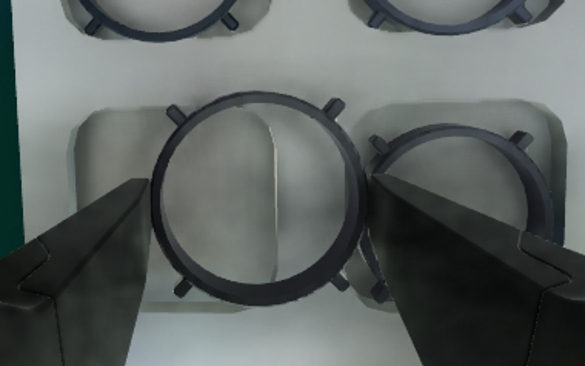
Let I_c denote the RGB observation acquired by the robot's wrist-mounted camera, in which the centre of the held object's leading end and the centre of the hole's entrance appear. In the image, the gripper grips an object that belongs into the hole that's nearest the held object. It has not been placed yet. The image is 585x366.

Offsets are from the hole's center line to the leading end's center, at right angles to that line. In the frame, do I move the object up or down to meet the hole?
down

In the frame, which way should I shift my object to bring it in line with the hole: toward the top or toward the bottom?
bottom

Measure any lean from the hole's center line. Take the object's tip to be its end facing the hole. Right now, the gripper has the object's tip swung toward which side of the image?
Left

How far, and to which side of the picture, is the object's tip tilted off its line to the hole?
3° to the left

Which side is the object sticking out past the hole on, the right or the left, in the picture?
right

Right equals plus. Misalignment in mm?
20.4 mm

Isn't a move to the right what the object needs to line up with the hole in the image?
No
